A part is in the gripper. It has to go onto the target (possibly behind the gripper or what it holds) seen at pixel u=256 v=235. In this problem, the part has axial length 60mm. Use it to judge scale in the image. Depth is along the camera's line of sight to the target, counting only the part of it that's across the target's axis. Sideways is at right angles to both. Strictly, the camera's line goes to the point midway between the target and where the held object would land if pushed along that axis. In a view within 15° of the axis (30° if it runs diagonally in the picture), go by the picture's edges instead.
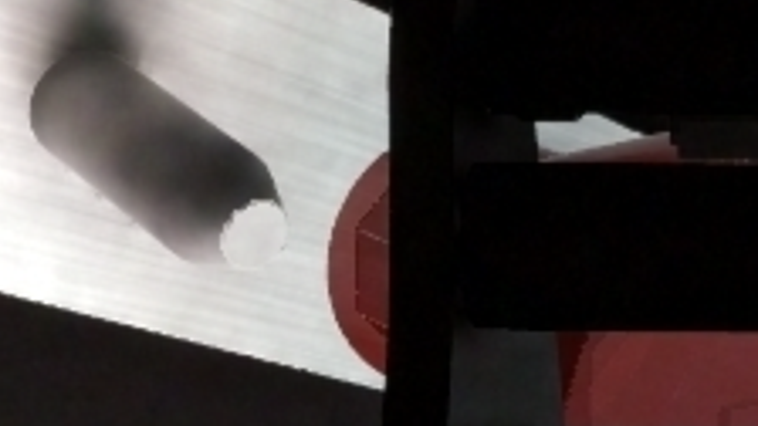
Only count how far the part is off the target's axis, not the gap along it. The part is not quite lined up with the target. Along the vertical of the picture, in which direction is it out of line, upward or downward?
Upward

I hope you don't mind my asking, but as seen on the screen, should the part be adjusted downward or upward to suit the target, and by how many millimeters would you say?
Downward, 9.8 mm

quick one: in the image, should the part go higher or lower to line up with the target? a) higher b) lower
b

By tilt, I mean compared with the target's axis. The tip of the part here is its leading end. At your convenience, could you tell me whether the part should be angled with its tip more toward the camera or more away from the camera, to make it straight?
Toward

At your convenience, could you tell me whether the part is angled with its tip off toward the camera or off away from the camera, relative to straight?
Away

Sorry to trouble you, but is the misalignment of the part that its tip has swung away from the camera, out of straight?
Yes

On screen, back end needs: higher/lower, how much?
Lower, 6°
